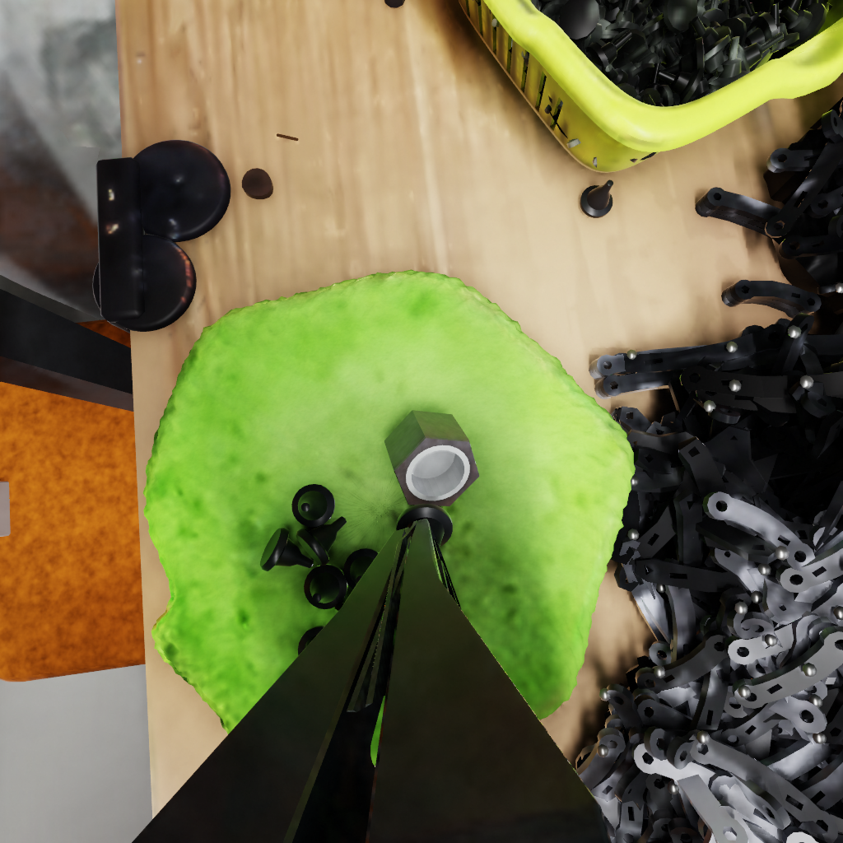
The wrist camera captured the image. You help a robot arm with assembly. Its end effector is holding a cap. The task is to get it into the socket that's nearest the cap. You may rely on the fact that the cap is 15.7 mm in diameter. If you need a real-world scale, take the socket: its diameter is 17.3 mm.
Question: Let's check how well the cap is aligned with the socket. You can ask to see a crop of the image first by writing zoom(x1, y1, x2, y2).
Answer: zoom(320, 440, 500, 620)
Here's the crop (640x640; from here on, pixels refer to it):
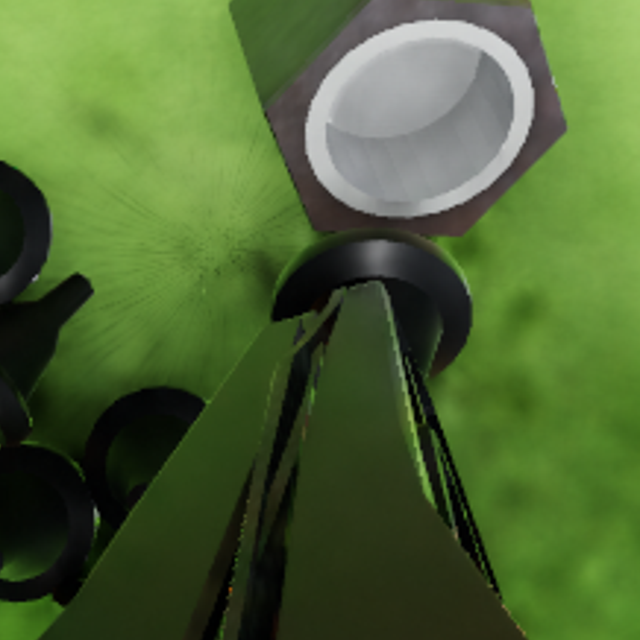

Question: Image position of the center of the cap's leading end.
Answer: (370, 297)

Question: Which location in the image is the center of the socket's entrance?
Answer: (421, 121)

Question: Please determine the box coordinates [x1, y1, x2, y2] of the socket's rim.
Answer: [325, 37, 514, 201]

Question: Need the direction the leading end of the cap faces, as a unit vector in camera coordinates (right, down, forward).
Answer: [-0.05, -0.47, 0.88]

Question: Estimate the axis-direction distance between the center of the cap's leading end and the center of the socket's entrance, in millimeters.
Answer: 17.2

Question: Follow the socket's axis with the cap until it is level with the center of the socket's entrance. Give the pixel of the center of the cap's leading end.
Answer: (324, 172)

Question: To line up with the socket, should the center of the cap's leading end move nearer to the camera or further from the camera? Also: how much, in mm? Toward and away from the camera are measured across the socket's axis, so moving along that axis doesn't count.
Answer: 1.0 mm nearer

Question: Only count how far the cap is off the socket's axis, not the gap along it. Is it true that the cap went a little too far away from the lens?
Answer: Yes

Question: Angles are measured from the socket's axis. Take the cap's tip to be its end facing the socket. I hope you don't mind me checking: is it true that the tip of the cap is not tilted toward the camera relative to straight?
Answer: Yes

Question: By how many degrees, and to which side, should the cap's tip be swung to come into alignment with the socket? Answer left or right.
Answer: 10 degrees, left

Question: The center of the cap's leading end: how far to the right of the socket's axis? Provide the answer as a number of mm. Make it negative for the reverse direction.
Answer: -9.6

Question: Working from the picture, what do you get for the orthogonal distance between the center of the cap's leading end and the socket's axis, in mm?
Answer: 9.7
